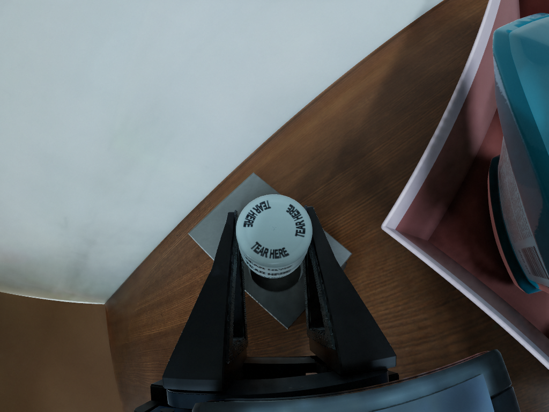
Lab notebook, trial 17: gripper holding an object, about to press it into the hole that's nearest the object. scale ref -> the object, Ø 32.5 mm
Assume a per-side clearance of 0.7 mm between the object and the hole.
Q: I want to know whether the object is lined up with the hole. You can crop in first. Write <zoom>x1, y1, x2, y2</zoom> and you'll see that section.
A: <zoom>220, 180, 330, 290</zoom>
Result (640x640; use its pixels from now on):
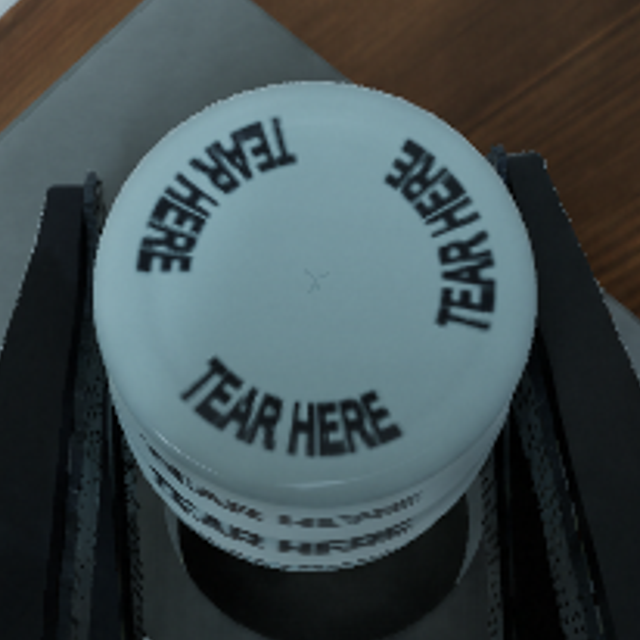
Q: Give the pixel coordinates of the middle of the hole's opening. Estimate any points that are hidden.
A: (325, 486)
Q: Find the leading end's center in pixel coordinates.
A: (309, 394)
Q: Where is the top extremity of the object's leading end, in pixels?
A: (309, 225)
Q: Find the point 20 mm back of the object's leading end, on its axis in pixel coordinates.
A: (312, 330)
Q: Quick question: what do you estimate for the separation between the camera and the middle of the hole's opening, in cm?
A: 16.1 cm
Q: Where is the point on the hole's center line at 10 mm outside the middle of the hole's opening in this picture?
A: (327, 466)
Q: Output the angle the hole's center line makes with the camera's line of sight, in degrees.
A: 12°
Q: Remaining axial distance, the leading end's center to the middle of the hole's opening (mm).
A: Unclear when looking along the axis: about 13 to 31 mm. A look from the side would help.
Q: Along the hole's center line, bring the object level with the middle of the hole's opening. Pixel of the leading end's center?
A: (308, 459)
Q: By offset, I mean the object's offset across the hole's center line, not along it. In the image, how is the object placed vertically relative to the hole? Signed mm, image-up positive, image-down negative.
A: +2.9 mm
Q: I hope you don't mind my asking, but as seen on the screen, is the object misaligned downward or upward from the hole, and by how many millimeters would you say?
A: Upward, 2.9 mm
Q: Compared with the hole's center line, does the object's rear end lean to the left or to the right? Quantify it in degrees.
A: Right, 1°
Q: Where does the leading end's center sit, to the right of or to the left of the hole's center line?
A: Left
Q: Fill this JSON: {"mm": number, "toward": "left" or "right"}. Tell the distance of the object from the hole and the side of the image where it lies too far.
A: {"mm": 1.9, "toward": "left"}
